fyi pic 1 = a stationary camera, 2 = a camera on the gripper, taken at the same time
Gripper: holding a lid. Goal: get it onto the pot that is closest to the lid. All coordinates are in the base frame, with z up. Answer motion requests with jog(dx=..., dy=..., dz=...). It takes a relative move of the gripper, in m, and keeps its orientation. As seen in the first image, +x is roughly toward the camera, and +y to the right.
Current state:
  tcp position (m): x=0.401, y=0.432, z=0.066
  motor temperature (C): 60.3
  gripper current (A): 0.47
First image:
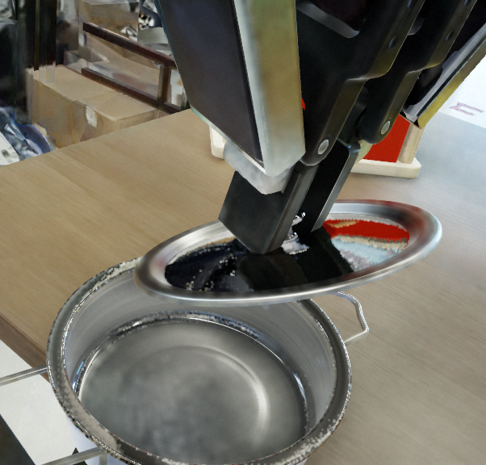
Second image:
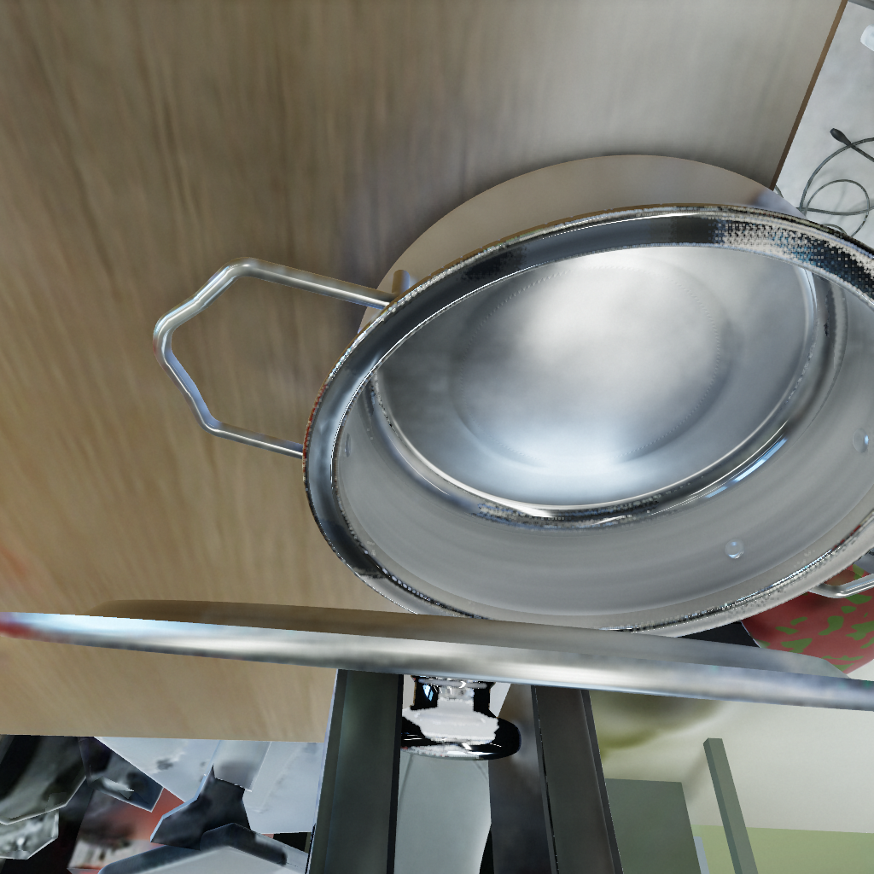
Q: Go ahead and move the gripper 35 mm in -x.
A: jog(dx=-0.035, dy=0.000, dz=0.000)
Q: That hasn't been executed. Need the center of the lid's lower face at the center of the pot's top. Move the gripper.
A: jog(dx=0.018, dy=-0.020, dz=-0.030)
